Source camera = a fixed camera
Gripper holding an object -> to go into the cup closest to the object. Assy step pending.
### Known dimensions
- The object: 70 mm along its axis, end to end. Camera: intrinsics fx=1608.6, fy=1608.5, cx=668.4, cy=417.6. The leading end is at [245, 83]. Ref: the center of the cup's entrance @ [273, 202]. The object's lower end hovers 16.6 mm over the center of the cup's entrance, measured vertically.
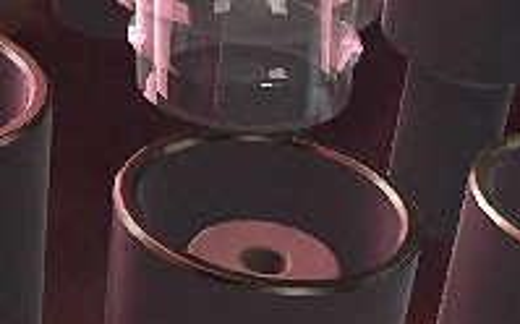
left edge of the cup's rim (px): [136, 180]
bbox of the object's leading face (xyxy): [137, 38, 350, 132]
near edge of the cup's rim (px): [265, 275]
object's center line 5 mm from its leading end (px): [246, 45]
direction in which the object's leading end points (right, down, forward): [-0.18, 0.79, 0.58]
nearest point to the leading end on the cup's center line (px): [290, 88]
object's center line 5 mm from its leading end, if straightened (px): [250, 46]

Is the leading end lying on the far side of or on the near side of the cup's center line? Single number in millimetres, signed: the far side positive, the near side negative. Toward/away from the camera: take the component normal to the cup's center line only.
-0.9

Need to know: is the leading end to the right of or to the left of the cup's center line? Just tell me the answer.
left

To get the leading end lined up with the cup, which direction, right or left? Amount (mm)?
5.3 mm right

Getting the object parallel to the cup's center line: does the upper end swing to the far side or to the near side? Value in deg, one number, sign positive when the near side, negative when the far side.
1
